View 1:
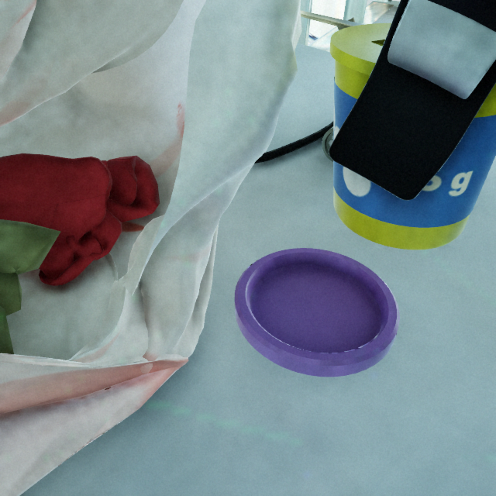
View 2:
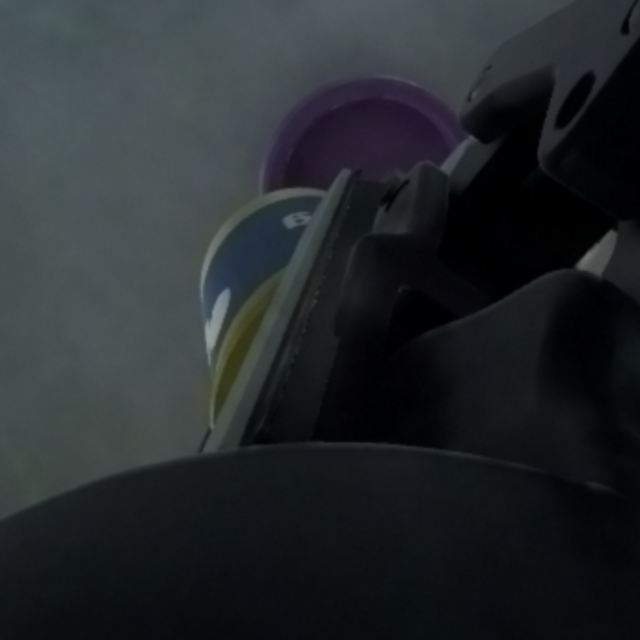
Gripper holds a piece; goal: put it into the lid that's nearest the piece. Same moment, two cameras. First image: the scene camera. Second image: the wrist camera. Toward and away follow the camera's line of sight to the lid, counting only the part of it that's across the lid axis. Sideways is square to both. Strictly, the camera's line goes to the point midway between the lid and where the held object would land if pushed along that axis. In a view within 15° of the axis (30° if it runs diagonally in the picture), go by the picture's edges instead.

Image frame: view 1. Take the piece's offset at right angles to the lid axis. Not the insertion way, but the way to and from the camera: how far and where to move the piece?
17 mm closer to the camera
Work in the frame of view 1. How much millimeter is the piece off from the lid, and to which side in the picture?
17 mm to the right
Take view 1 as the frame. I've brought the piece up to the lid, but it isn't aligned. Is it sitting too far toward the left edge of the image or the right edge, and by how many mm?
The right edge, 17 mm
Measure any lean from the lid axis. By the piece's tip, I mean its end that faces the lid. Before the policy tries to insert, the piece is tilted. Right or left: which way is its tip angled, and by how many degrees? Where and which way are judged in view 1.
Right, 2 degrees
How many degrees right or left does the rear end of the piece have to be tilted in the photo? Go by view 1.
2° right.
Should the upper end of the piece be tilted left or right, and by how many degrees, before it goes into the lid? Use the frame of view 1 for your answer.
Right, 2 degrees
